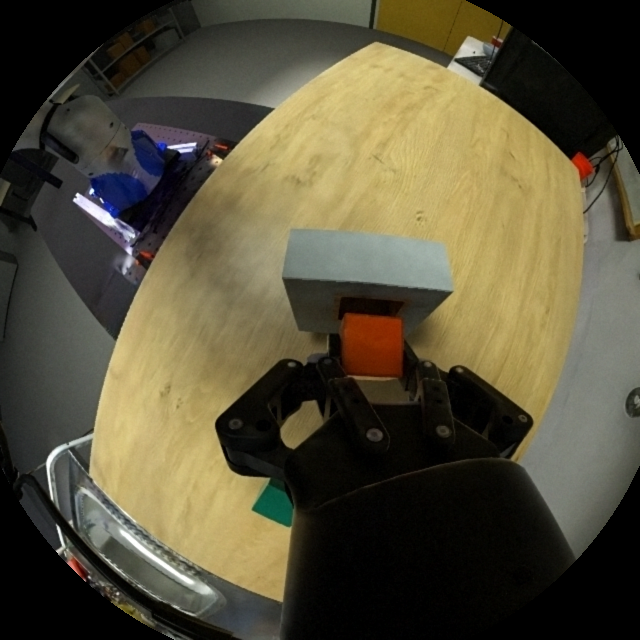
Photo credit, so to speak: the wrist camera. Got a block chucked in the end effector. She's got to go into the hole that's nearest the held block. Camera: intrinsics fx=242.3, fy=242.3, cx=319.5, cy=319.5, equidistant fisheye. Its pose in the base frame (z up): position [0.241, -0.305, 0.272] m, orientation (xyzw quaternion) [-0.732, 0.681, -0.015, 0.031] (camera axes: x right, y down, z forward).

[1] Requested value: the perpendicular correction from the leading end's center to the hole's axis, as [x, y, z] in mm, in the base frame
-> [0.0, 0.2, 0.0]
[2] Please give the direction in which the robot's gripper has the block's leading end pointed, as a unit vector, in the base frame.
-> [0.98, -0.01, -0.22]
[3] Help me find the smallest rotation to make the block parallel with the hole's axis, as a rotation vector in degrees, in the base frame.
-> [0, 4, 1]
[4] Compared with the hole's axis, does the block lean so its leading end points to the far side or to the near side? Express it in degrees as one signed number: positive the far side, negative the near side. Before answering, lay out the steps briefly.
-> If it were straight, the block would be seen about 70° from end-on
It's seen about 74° from end-on
Its tail end leans 74 - 70 = 4° to the far side, so its leading end points to the near side
So: -4
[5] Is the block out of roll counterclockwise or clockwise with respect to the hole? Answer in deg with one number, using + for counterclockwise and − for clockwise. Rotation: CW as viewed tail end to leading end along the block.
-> -2
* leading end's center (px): [368, 322]
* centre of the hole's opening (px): [368, 311]
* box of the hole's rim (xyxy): [337, 296, 405, 323]
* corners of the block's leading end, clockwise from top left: [344, 311], [404, 316], [387, 331], [338, 327]
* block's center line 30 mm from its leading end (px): [366, 364]
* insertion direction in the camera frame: [0.08, -0.94, 0.34]
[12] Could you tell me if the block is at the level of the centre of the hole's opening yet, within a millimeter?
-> no
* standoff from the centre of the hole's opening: 8.3 mm
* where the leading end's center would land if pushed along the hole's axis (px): [368, 311]
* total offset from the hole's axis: 0.2 mm
